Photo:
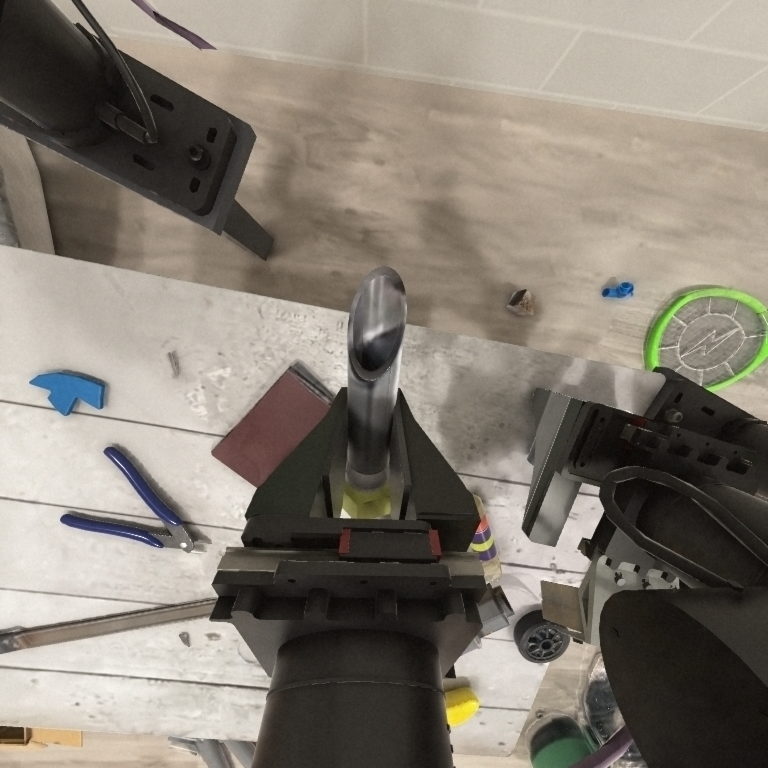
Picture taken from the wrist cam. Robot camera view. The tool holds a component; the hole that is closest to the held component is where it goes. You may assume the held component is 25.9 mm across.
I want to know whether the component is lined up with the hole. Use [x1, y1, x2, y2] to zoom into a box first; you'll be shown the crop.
[260, 310, 470, 520]
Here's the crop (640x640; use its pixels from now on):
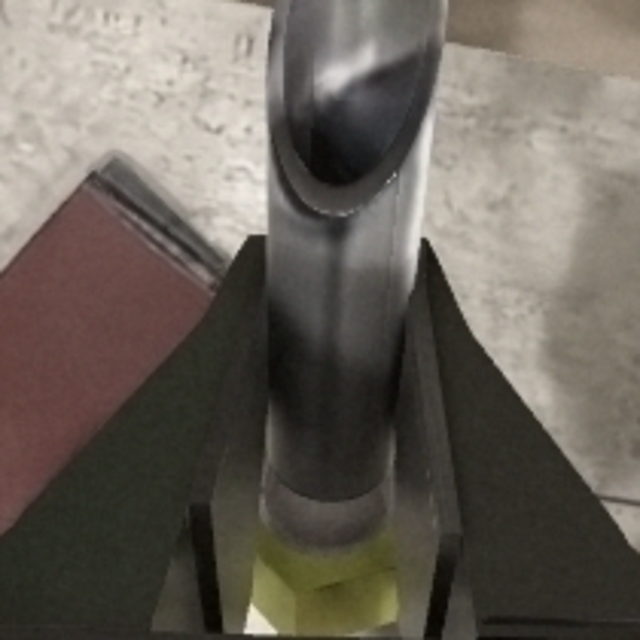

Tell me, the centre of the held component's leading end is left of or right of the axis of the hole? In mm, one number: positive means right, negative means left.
+0.2

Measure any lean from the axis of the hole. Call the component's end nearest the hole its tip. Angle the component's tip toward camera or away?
away

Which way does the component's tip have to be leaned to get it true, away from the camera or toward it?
Away
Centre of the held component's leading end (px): (331, 450)
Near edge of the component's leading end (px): (327, 503)
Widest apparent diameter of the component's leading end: 126 px
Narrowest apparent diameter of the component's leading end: 98 px
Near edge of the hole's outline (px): (322, 550)
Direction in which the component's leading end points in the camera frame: [-0.07, 0.83, 0.55]
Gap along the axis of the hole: 16.0 mm
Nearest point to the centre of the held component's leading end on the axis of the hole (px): (330, 450)
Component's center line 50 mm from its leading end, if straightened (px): (343, 293)
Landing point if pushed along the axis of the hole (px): (328, 487)
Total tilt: 11°
